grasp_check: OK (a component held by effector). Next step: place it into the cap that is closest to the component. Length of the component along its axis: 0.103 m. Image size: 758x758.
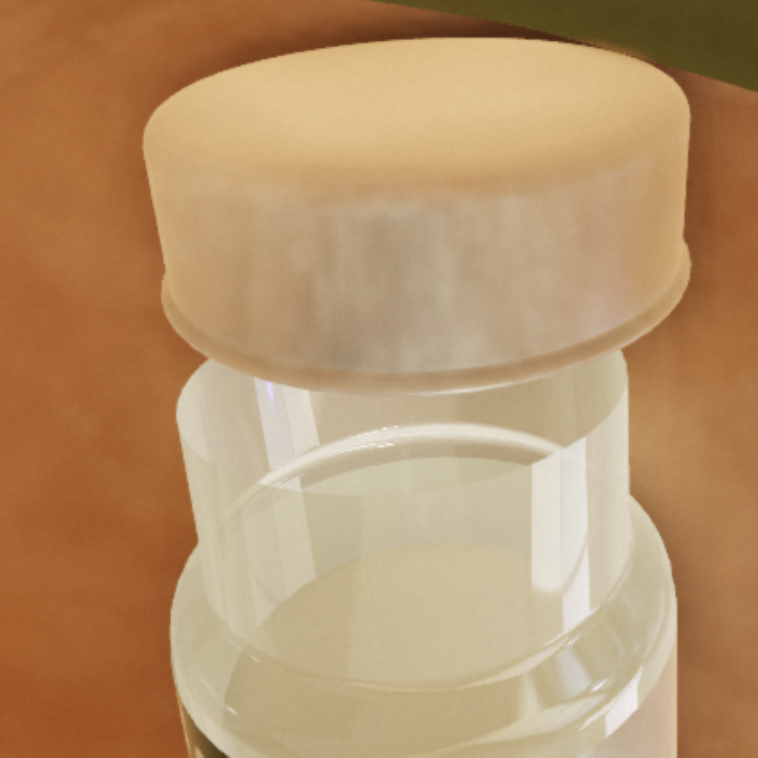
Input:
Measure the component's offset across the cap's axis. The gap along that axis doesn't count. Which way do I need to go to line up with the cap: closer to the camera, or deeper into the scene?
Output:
Deeper into the scene.
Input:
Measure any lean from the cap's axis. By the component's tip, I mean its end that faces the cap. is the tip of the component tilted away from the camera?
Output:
yes
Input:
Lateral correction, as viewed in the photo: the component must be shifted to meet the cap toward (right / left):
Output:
Right
